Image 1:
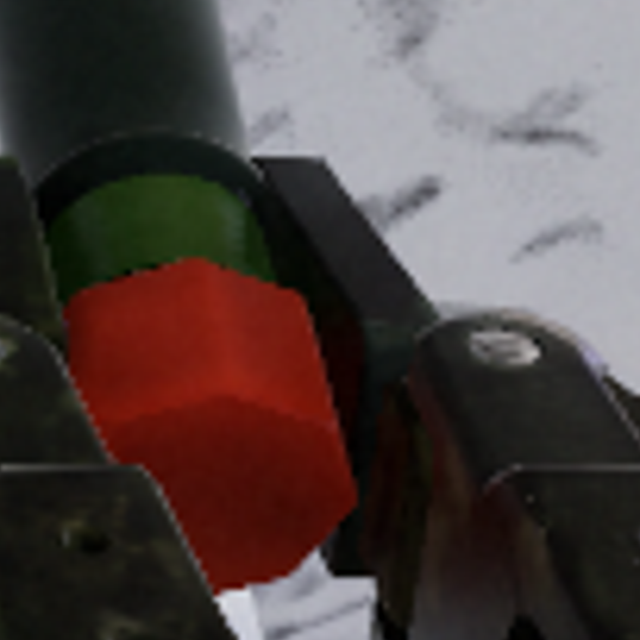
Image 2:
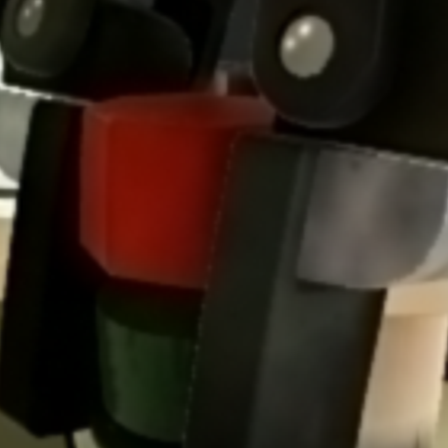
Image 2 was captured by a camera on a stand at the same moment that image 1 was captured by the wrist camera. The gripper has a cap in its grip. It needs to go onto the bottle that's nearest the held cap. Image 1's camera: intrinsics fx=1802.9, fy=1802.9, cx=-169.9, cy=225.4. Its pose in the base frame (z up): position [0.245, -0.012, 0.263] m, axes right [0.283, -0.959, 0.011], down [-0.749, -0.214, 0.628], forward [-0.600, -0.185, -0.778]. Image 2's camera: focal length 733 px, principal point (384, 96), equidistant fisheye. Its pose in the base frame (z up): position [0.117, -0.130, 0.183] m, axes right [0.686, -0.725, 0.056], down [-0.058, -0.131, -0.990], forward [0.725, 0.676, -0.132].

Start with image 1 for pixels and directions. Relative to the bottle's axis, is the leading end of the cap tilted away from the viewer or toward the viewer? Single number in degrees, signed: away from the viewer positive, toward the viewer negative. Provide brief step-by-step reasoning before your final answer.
Leading end at (172, 374)
10 mm back along its center line: (192, 463)
If it were straight, that would be at (192, 464)
The difference has a component of 0.8 px toward the viewer
At about 8.91 px/mm, that's 0.8 / 8.91 = 0.1 mm
Its back end leans asin(0.1 / 10) = 1° that way, so its leading end points away from the viewer
Answer: 1
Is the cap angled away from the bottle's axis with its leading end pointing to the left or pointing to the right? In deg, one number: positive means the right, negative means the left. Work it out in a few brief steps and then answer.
Leading end at (172, 374)
10 mm back along its center line: (192, 463)
If it were straight, that would be at (192, 464)
The difference has a component of 0.3 px to the right
At about 13.2 px/mm, that's 0.3 / 13.2 = 0.0 mm
Its back end leans asin(0.0 / 10) = 0° that way
Answer: 0
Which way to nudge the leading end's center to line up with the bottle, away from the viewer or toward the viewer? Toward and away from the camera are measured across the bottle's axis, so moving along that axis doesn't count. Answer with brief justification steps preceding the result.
Image 1: leading end at (172, 374), bottle at (168, 353)
Image 2: leading end at (199, 245), bottle at (191, 294)
Let g be the gap along the axis, d the offset away from image 1's camera, and s the offset to the right in image 1
s ≈ -0.1 mm
In image 1 it looks 1.7 mm out along the axis: 0.7 g + 0.72 d = 1.7
In image 2 it looks 5.2 mm out along the axis: 0.92 g - 0.36 d - 0.17 s = 5.2
Solving: g = 4.8 mm, d = -2.3 mm
Answer: Away
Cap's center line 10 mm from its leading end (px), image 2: (199, 151)
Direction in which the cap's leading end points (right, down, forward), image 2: [-0.06, 0.99, 0.12]
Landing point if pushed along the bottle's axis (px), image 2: (199, 287)
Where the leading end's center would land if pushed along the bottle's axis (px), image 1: (163, 334)
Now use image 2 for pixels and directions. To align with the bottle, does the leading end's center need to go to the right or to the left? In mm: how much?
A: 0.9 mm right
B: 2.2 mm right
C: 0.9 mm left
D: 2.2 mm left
C
